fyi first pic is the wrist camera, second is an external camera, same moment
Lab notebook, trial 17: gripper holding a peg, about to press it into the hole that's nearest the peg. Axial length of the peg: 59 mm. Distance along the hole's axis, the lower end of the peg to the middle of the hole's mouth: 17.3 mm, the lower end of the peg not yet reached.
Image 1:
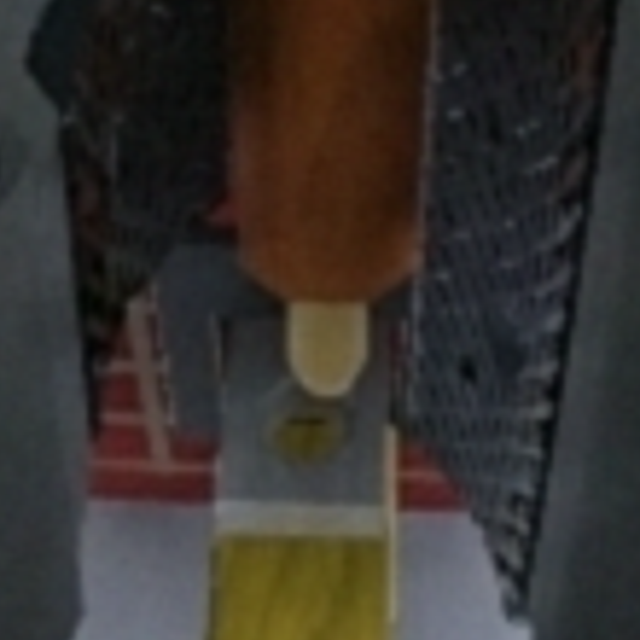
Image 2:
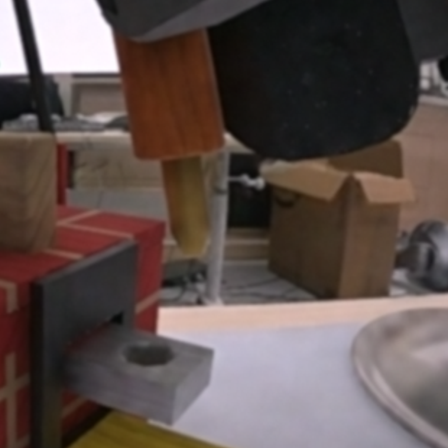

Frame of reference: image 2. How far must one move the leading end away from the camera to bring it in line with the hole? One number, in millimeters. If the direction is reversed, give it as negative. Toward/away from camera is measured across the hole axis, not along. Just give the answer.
0.4
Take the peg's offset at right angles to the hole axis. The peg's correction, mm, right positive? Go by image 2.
-6.1 mm
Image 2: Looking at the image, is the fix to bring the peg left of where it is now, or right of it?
The fix is to bring it left.
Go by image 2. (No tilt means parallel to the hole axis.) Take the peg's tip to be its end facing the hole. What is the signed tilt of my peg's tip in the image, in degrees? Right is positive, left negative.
11°
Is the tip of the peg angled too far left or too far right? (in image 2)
Too far right
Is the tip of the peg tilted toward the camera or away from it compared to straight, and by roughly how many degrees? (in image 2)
Toward the camera, 4°
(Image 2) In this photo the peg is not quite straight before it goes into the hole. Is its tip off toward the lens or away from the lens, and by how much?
Toward the lens, 4°
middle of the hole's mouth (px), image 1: [304, 420]
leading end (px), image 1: [326, 383]
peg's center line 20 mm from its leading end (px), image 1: [329, 203]
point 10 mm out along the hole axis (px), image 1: [304, 367]
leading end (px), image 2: [194, 254]
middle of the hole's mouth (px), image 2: [147, 353]
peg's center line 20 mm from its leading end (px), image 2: [175, 122]
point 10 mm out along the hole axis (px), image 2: [151, 296]
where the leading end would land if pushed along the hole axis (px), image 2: [184, 357]
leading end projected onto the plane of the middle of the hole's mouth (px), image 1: [324, 475]
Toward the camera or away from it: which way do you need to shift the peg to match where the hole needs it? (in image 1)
Away
